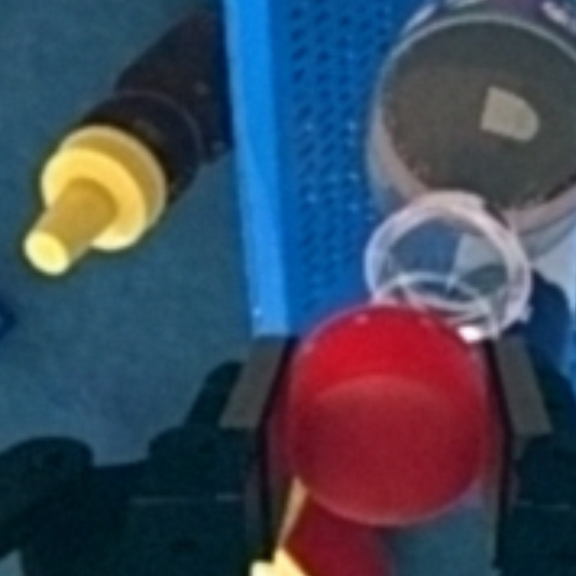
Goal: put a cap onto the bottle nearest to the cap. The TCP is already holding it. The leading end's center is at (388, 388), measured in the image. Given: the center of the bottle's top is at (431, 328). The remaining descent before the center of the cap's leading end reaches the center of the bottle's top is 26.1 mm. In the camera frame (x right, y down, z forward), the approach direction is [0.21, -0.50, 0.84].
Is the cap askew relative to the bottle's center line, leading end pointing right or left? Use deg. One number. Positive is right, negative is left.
-9

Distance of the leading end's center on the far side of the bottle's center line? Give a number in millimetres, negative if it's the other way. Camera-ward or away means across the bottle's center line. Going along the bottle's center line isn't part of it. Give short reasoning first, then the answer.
Leading end at (388, 388), bottle at (431, 328)
Gap along the axis ≈ 26.1 mm
Pushed straight on, it lands at (419, 292)
Its miss has a component of 30.6 px to the near side
Scale that way ≈ 4.29 px/mm
Offset = 30.6 / 4.29 = 7.1 mm
=> -7.1

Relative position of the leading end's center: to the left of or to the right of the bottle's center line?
left

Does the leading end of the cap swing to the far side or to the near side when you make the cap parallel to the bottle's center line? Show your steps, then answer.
If it were straight, the cap would be seen about 44° from end-on
It's seen about 33° from end-on
Its tail end leans 44 - 33 = 11° to the near side, so its leading end points to the far side
=> near side

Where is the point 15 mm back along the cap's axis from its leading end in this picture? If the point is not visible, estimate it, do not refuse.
(386, 445)

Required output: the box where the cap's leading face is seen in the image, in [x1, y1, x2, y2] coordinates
[291, 303, 484, 464]

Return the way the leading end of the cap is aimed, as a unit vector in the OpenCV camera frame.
[0.01, -0.37, 0.93]
